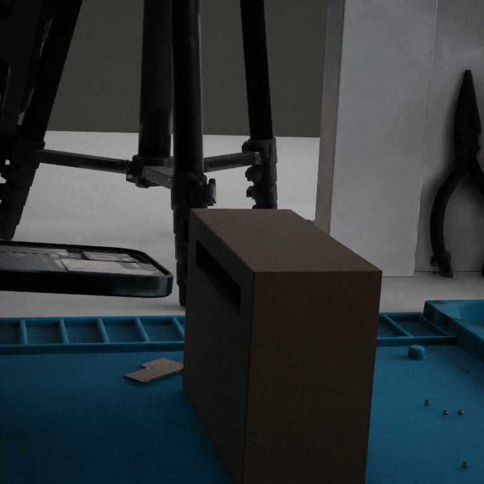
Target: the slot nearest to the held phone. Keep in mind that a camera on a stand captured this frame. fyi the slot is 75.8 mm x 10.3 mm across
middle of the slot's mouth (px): (216, 275)
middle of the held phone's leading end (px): (158, 271)
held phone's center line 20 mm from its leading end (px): (103, 268)
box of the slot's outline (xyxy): [195, 239, 241, 318]
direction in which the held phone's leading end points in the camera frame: [0.96, 0.06, 0.28]
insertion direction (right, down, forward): [0.97, 0.00, 0.24]
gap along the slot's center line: 21.8 mm
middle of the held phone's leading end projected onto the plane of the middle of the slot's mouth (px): (217, 271)
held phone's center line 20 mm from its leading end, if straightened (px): (102, 272)
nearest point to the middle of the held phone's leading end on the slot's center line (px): (157, 275)
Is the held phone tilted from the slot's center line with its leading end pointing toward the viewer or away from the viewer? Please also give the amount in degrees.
2.5 degrees away
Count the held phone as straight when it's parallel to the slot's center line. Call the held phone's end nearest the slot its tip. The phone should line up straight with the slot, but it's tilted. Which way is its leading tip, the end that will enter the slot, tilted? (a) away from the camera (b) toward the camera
a
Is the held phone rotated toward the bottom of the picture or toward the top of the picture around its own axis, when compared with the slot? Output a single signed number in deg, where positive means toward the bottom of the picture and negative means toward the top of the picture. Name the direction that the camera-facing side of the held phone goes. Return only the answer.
-5.2
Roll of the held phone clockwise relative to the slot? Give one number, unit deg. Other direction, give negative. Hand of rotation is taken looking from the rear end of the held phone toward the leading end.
-5.2
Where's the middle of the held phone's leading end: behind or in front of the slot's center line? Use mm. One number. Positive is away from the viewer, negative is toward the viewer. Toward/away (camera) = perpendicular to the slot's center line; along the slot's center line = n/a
-2.4
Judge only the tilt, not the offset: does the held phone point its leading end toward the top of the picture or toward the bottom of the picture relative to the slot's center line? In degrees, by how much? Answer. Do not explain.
3.5 degrees down
